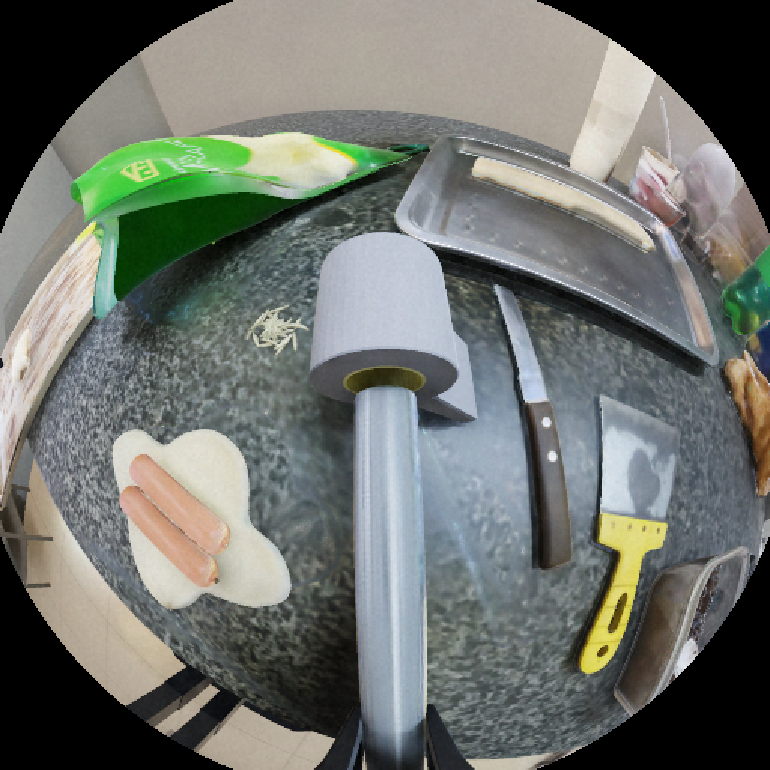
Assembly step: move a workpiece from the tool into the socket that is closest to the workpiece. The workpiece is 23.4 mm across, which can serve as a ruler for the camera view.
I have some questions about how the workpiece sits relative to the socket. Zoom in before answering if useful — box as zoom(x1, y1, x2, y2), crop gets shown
zoom(190, 310, 570, 690)
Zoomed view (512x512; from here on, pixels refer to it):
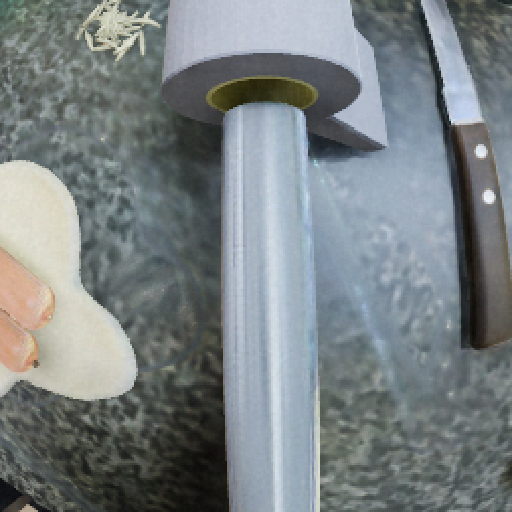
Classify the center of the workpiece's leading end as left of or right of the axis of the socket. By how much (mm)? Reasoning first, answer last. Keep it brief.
Leading end at (263, 119), socket at (262, 99)
Gap along the axis ≈ 4.7 mm
Pushed straight in, it lands at (263, 103)
Its miss has a component of 0.8 px right
Scale that way ≈ 3.53 px/mm
Offset = 0.8 / 3.53 = 0.2 mm
So: right, 0.2 mm
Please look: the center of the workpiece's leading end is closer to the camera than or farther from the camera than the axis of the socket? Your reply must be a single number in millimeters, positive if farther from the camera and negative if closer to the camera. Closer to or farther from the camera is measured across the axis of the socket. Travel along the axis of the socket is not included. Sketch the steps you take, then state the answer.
Leading end at (263, 119), socket at (262, 99)
Gap along the axis ≈ 4.7 mm
Pushed straight in, it lands at (263, 103)
Its miss has a component of 4.5 px farther from the camera
Scale that way ≈ 1.27 px/mm
Offset = 4.5 / 1.27 = 3.5 mm
So: 3.5
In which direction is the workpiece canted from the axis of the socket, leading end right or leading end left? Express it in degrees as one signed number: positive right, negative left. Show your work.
Leading end at (263, 119)
50 mm back along its center line: (268, 301)
If it were straight, that would be at (269, 300)
The difference has a component of 0.8 px left
At about 3.92 px/mm, that's 0.8 / 3.92 = 0.2 mm
Its back end leans asin(0.2 / 50) = 0° that way
So: 0
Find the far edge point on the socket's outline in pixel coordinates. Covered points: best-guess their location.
(262, 115)
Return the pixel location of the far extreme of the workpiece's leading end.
(264, 134)
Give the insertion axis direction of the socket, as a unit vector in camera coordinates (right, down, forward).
[-0.03, -0.93, 0.36]
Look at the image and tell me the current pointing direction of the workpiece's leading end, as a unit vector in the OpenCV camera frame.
[-0.02, -0.90, 0.44]
